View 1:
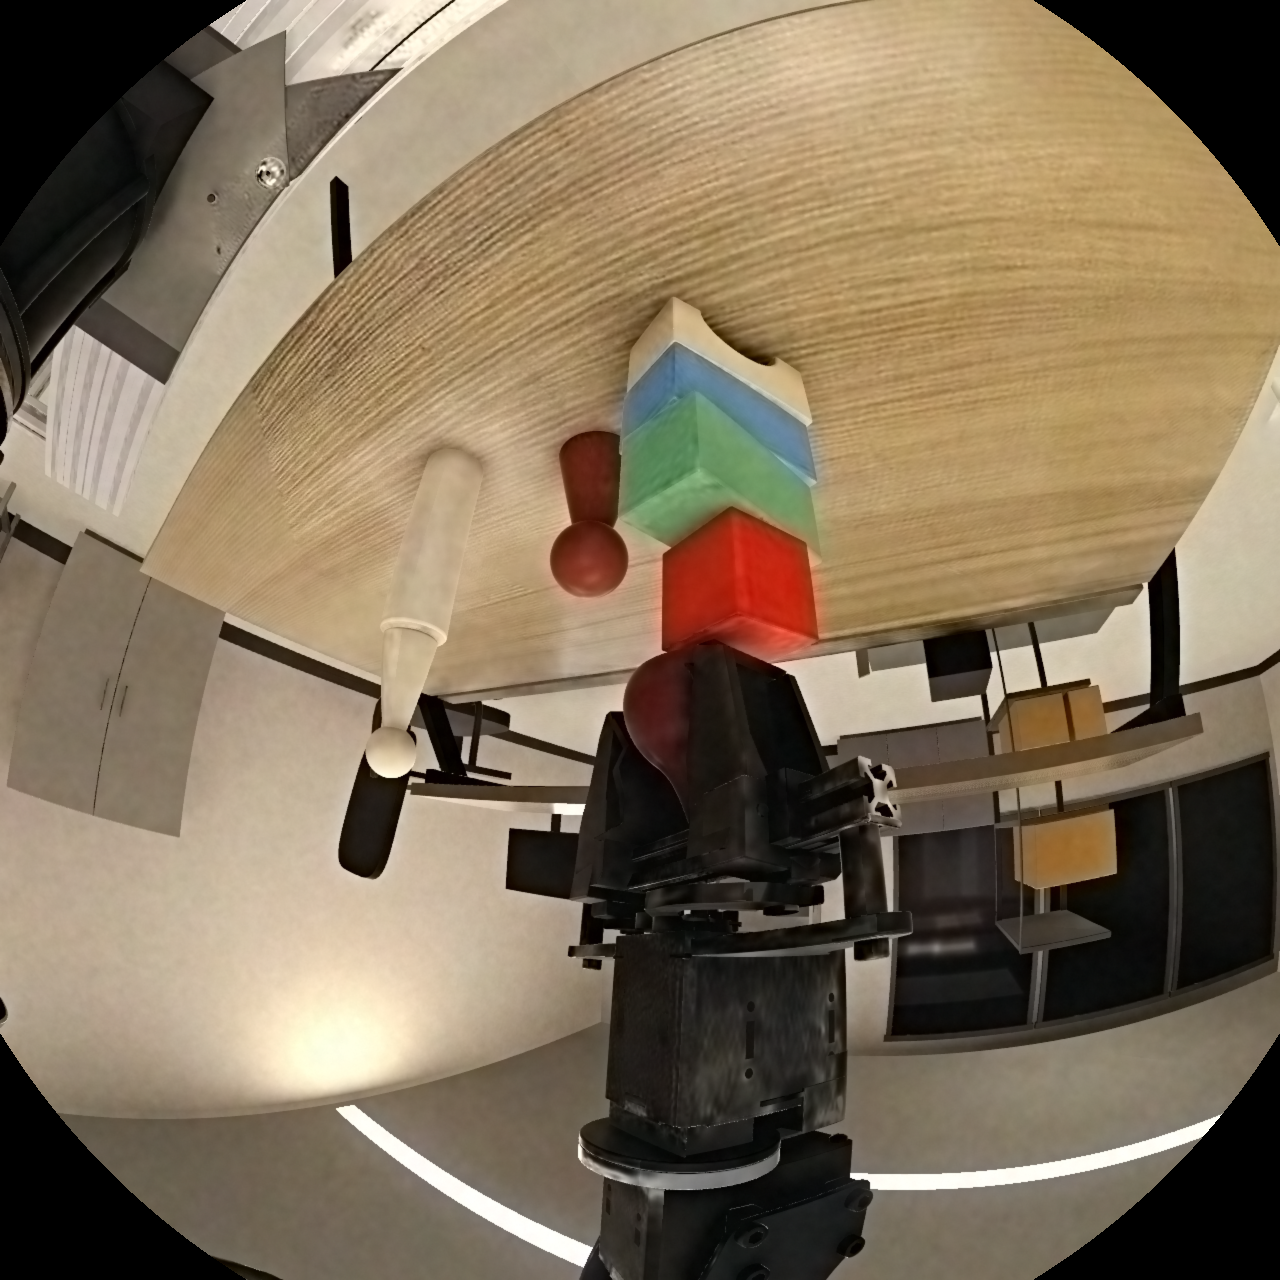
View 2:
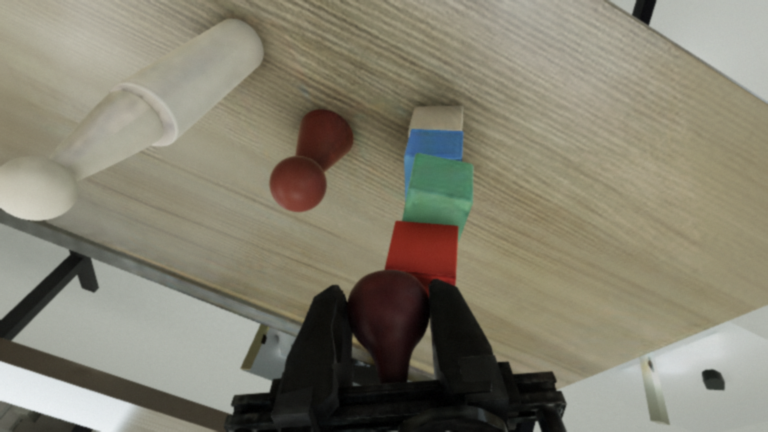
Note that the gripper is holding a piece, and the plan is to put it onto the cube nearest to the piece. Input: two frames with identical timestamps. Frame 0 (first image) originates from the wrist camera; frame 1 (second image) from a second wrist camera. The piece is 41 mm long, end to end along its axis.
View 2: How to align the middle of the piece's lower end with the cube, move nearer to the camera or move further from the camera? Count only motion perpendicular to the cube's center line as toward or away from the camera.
Further

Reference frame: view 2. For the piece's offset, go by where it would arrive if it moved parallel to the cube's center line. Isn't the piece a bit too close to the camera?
Yes

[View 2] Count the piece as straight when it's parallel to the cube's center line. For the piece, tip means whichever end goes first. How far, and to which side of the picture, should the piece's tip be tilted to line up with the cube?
13° to the right

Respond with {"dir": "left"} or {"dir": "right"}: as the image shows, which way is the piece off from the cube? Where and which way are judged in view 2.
{"dir": "left"}
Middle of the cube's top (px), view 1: (741, 647)
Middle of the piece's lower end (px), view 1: (683, 676)
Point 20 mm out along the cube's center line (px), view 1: (743, 723)
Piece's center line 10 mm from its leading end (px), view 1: (689, 710)
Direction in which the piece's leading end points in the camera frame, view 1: [-0.11, -0.84, 0.53]
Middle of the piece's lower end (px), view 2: (387, 290)
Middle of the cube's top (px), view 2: (420, 293)
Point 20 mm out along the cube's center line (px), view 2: (414, 335)
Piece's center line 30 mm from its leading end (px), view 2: (392, 361)
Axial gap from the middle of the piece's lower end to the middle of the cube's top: 6.1 mm
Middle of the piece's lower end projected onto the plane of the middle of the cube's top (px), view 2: (389, 278)
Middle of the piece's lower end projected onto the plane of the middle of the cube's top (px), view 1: (683, 654)

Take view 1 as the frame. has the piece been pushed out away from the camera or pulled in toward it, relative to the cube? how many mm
pushed out away from the camera, 4.3 mm

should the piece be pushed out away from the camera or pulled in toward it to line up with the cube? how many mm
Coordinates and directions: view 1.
pulled in toward the camera, 4.3 mm
